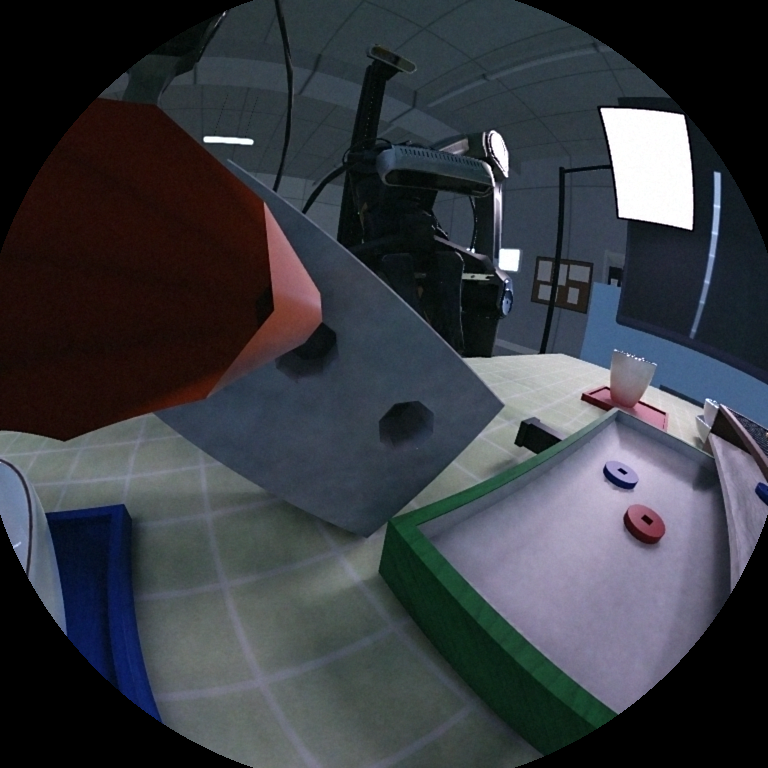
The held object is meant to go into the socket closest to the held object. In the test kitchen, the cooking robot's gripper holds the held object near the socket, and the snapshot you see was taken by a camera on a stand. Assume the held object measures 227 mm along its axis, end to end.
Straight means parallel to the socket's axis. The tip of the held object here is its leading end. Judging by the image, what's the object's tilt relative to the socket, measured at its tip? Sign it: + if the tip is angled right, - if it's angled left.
2.2°
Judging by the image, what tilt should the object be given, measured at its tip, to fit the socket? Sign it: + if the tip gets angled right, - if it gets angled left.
-2.2°
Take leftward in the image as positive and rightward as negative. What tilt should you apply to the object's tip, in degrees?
2.2°
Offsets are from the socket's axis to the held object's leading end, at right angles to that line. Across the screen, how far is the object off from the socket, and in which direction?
2.8 mm to the left
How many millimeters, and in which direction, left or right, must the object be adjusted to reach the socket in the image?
2.8 mm, right
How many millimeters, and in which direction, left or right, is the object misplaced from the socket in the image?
2.8 mm, left
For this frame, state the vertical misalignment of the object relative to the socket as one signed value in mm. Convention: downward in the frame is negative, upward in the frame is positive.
+12.2 mm
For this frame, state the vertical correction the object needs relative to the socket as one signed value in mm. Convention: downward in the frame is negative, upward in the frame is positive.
-12.2 mm
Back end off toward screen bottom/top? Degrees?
Toward screen top, 8.3°
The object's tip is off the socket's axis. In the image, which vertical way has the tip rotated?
Down
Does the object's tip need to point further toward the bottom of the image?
No
